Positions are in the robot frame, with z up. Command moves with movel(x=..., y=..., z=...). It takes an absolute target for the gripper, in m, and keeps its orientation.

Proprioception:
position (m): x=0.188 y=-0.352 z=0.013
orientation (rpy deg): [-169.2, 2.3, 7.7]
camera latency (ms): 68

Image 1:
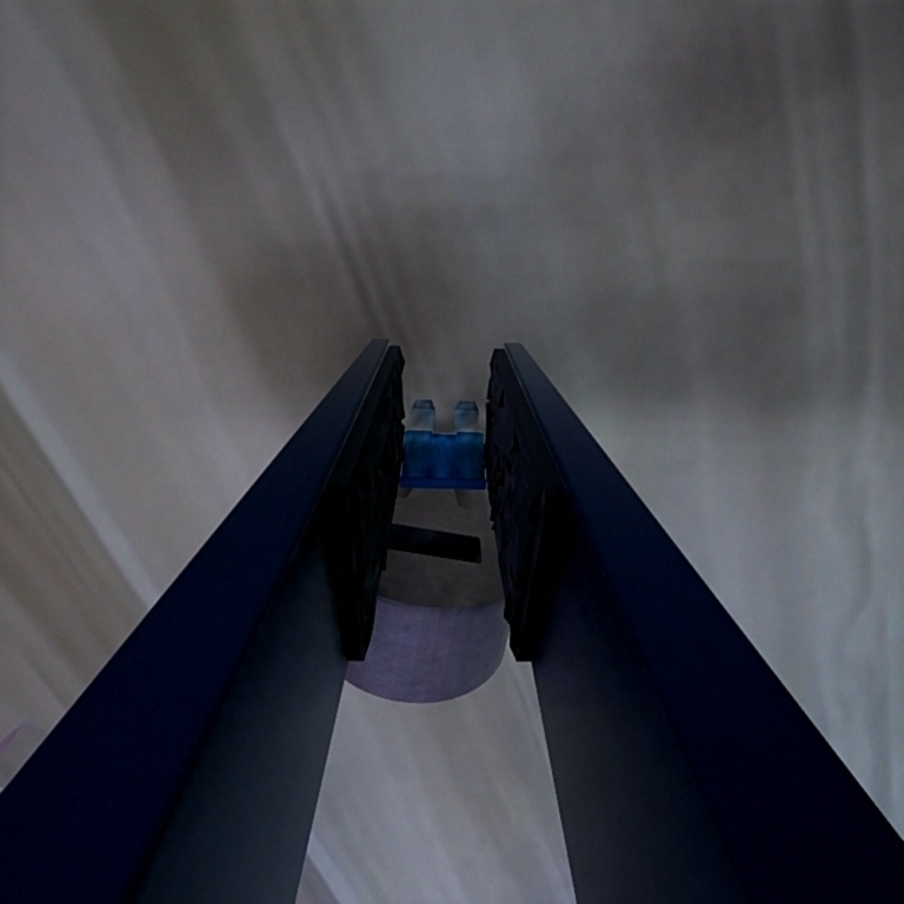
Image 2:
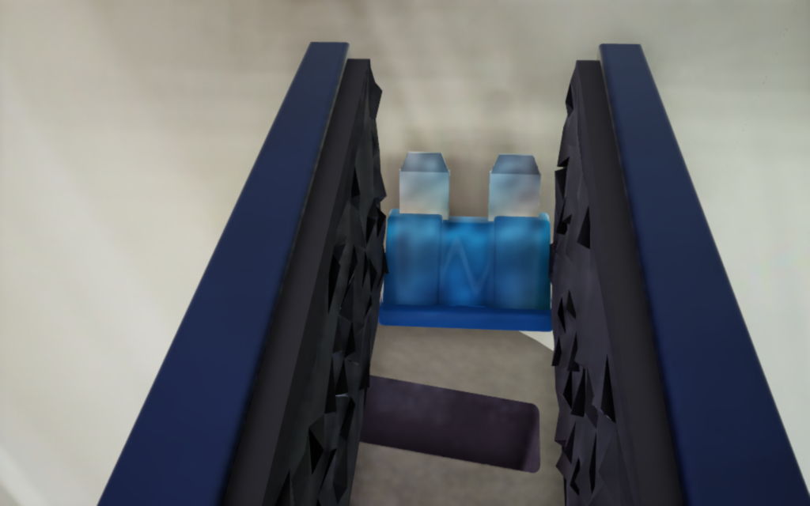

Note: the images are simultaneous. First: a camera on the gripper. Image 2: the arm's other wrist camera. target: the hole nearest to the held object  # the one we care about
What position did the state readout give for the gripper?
x=0.188 y=-0.352 z=0.013

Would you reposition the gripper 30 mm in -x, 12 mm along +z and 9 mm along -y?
movel(x=0.158, y=-0.361, z=0.025)
